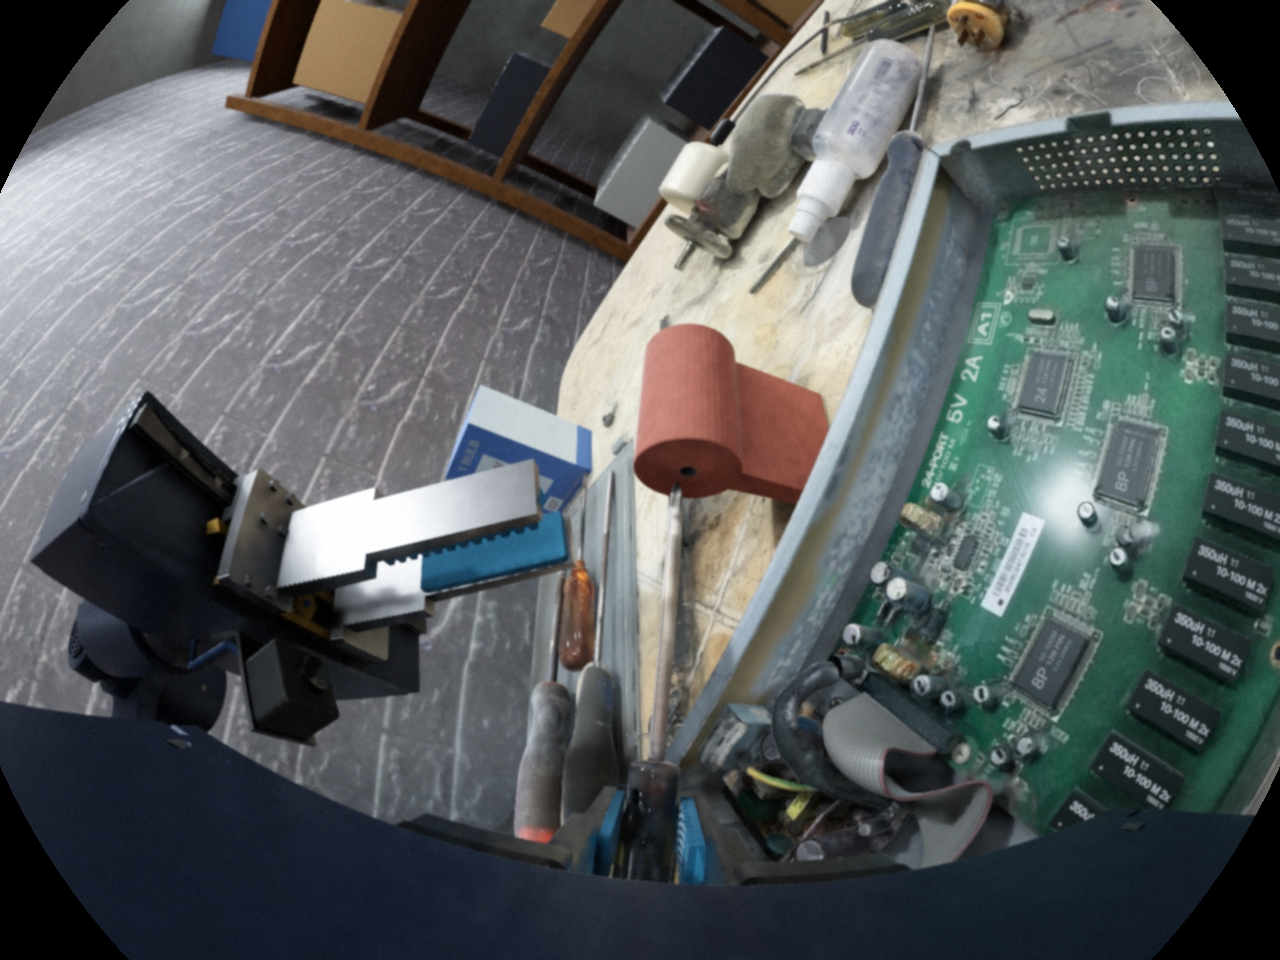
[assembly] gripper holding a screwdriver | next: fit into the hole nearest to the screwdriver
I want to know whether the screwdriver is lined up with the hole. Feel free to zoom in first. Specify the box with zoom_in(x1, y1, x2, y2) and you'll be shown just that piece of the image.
zoom_in(600, 430, 730, 560)
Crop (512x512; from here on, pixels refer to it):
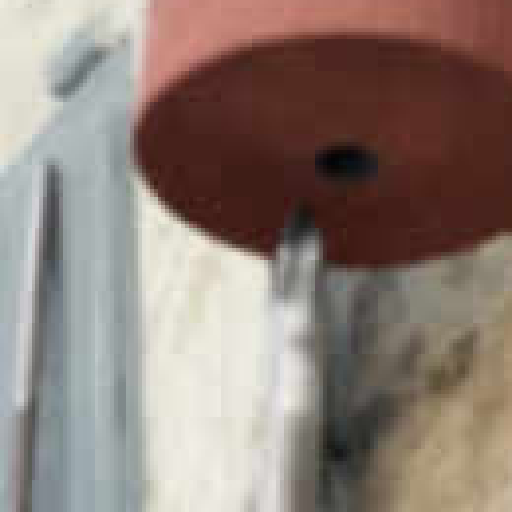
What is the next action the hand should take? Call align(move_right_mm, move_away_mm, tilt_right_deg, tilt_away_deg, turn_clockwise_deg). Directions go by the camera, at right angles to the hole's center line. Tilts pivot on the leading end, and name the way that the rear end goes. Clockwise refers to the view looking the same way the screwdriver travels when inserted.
align(3.7, -3.1, 2, -4, 0)
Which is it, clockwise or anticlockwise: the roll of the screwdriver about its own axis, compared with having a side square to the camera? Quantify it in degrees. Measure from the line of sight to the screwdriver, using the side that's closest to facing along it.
Can't tell exactly from this view: somewhere between 12.0° clockwise and 17.0° anticlockwise. I'd look again from closer, or from another side.
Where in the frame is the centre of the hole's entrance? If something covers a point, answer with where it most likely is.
x=346, y=163
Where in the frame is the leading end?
x=305, y=206
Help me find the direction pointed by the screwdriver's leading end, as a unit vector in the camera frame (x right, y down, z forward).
[0.09, -0.88, 0.47]
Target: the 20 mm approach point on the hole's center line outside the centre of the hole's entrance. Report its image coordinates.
x=342, y=353
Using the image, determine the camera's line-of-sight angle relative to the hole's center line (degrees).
56.7°
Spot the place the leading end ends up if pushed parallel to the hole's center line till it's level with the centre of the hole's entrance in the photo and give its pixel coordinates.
x=306, y=179
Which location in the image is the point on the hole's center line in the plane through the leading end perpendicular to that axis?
x=346, y=189
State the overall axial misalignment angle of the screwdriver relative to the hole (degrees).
3.9°
